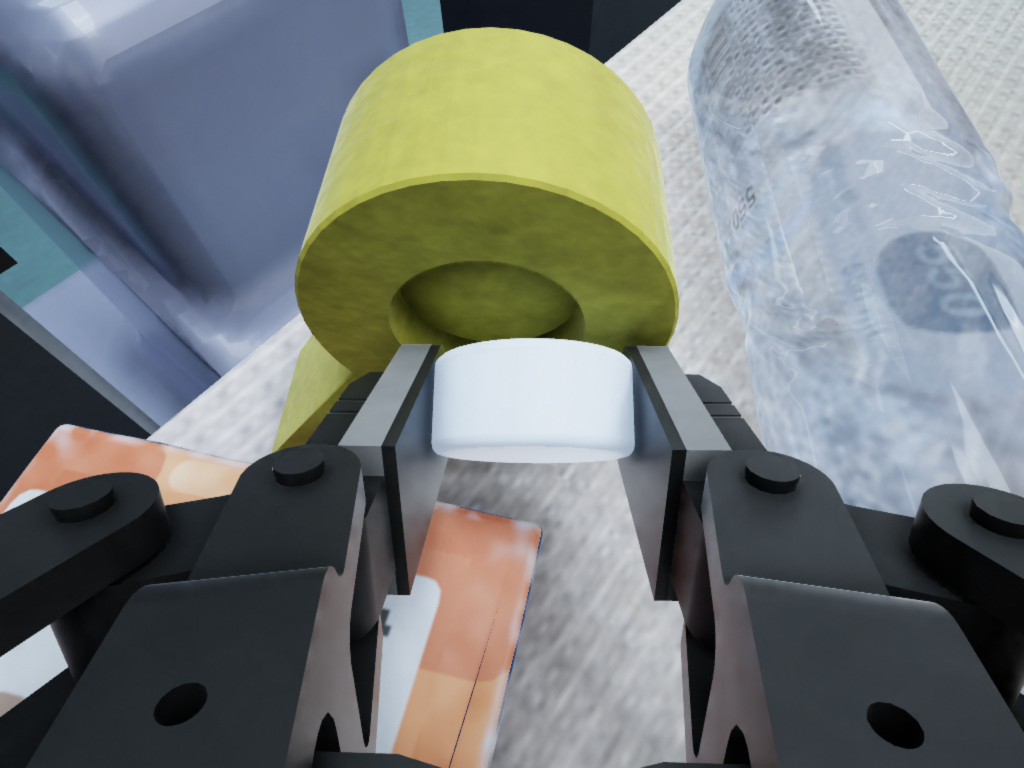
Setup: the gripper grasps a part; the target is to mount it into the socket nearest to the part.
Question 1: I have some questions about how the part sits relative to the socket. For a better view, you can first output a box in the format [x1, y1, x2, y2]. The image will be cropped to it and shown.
[230, 70, 740, 580]
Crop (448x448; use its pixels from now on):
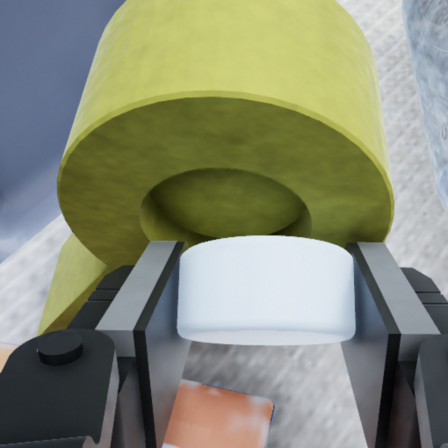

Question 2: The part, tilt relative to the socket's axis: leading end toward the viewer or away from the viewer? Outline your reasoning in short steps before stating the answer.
If it were straight, the part would be seen about 57° from end-on
It's seen about 76° from end-on
Its rear end leans 76 - 57 = 19° away from the viewer, so its leading end points toward the viewer
Final answer: Toward

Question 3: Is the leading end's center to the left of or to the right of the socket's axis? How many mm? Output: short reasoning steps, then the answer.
Leading end at (266, 257), socket at (225, 227)
Gap along the axis ≈ 6.4 mm
Pushed straight in, it lands at (266, 229)
Its miss has a component of 41.3 px to the right
Scale that way ≈ 5.21 px/mm
Offset = 41.3 / 5.21 = 7.9 mm
Final answer: 7.9 mm right

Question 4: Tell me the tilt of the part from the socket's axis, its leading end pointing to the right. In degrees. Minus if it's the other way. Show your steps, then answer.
Leading end at (266, 257)
10 mm back along its center line: (265, 311)
If it were straight, that would be at (264, 305)
The difference has a component of 2.5 px to the right
At about 5.6 px/mm, that's 2.5 / 5.6 = 0.4 mm
Its rear end leans asin(0.4 / 10) = 2° that way, so its leading end points to the left
Final answer: -2

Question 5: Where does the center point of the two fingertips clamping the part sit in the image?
(265, 301)

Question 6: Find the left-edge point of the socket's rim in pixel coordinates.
(139, 222)

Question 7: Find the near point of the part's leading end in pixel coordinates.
(273, 233)

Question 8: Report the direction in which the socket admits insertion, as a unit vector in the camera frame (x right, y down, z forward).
[0.05, -0.85, 0.52]

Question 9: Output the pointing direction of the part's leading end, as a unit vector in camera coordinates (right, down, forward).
[0.01, -0.98, 0.21]

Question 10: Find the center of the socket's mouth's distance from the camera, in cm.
9.9 cm

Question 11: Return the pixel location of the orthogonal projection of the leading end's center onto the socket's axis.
(223, 255)
